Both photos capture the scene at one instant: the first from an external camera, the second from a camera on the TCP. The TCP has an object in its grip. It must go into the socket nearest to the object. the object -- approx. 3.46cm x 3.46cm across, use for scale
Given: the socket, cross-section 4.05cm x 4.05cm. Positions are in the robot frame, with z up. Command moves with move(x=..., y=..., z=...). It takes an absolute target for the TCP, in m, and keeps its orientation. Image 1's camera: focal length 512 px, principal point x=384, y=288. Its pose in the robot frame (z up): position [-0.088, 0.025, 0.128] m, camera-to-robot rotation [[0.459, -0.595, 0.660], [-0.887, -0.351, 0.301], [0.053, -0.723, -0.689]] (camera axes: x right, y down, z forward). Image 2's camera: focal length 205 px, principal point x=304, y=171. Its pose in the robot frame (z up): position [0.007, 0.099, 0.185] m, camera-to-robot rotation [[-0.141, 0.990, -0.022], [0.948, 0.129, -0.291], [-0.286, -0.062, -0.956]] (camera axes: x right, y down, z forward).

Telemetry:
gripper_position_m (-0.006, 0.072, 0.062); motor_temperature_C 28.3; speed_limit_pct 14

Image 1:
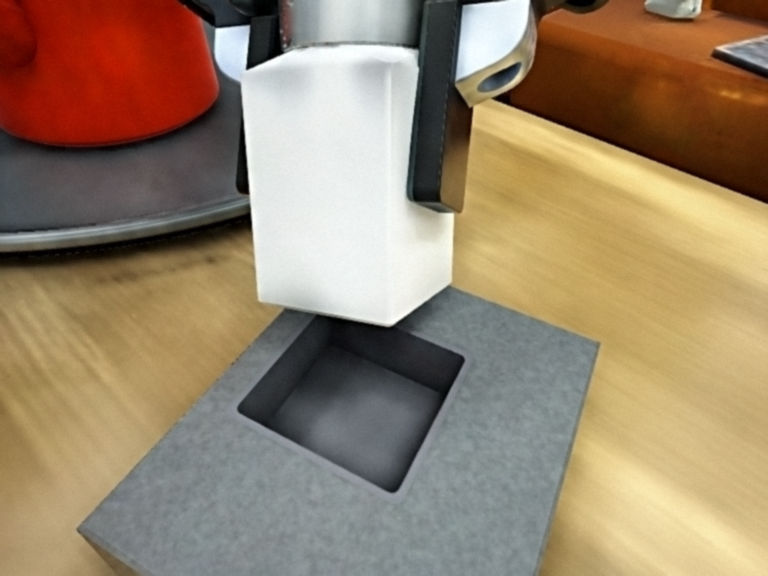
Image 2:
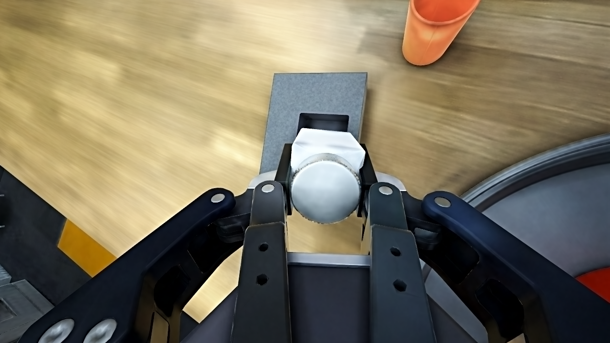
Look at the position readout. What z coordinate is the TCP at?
0.062

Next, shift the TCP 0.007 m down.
move(x=-0.006, y=0.072, z=0.055)

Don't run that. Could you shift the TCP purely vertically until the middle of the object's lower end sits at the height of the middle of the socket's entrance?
move(x=-0.006, y=0.072, z=0.048)
